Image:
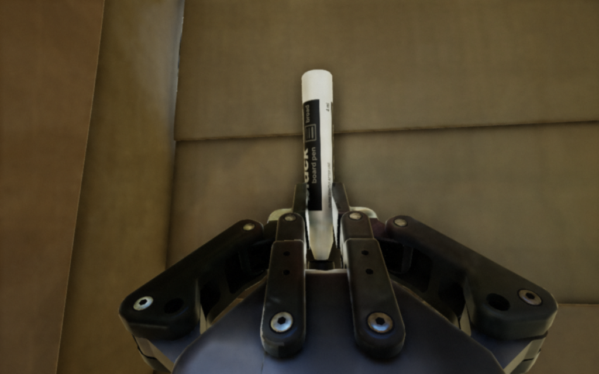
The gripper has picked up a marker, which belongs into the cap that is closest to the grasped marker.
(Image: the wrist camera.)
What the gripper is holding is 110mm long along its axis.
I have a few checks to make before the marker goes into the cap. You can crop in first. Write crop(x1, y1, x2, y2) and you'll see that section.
crop(260, 160, 380, 280)
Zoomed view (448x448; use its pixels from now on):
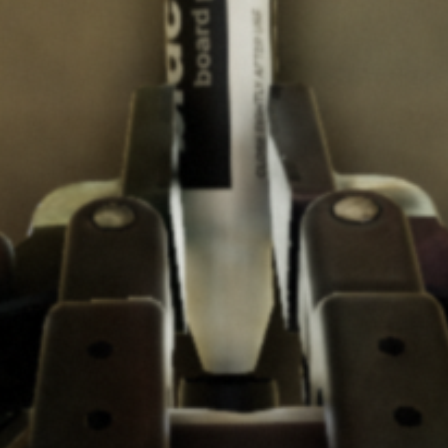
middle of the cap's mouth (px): (227, 382)
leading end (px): (229, 368)
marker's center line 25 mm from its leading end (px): (225, 209)
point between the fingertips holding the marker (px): (222, 137)
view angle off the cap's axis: 85.2°
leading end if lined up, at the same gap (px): (227, 369)
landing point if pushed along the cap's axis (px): (229, 380)
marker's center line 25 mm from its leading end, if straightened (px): (226, 209)
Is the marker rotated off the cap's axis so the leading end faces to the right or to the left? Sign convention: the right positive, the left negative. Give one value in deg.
0.3
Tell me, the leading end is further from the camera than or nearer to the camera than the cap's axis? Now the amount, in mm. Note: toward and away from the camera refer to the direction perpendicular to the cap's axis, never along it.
Unclear from this view: probably between 7.0 mm nearer and 9.0 mm further. A closer look or another angle would help.
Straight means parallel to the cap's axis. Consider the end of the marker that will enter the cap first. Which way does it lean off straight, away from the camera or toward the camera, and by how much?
Away from the camera, 7.7°
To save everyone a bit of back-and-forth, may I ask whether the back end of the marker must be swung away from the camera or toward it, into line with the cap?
Away
